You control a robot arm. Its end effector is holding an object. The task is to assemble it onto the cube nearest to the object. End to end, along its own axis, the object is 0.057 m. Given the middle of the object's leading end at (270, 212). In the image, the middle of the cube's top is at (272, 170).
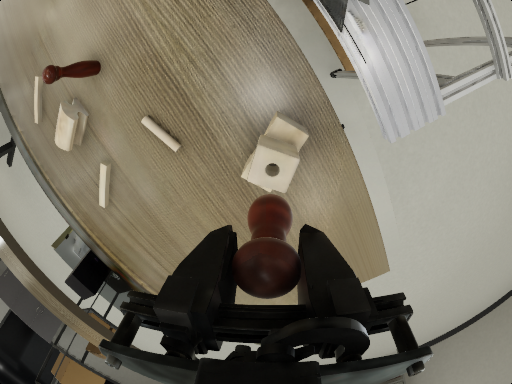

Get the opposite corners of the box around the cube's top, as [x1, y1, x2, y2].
[245, 144, 301, 194]

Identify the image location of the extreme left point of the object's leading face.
(249, 210)

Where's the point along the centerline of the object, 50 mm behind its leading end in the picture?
(266, 274)

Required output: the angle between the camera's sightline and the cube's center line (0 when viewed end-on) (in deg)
24.4°

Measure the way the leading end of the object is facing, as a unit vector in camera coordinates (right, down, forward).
[0.09, -0.40, 0.91]

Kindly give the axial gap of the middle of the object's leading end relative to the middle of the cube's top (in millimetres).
33.6 mm

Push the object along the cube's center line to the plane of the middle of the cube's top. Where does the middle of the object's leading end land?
(272, 184)

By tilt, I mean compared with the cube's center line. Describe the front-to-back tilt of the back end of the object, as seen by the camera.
Leaning toward the camera

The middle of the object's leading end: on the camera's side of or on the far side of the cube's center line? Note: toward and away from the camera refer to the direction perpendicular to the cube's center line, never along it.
far side

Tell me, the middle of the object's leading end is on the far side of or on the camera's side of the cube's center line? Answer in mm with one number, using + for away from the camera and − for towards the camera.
10.9
